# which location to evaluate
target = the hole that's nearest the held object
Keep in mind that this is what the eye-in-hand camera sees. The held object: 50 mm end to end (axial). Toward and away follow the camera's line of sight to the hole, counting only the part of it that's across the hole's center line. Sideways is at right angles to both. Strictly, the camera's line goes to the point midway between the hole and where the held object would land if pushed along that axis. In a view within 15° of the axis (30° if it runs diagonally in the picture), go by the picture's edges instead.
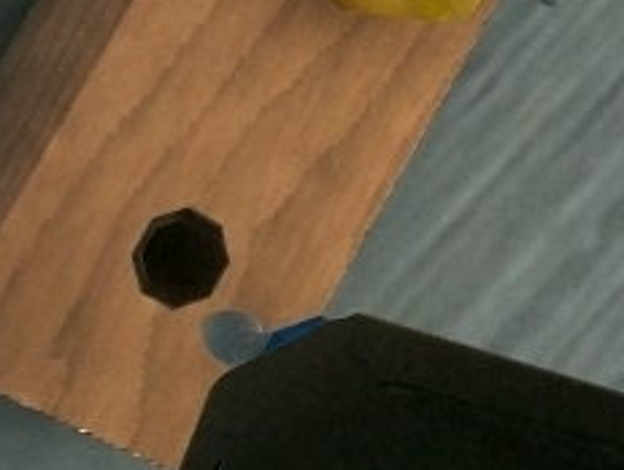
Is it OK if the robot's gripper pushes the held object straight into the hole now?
Not yet. Move the held object 3.6 mm up in the image and 1.6 mm away from the camera. Then push it straight in.
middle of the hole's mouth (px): [181, 258]
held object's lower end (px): [208, 323]
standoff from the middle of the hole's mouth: 13.9 mm
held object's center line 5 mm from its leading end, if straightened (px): [233, 338]
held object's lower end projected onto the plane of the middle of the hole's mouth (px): [147, 285]
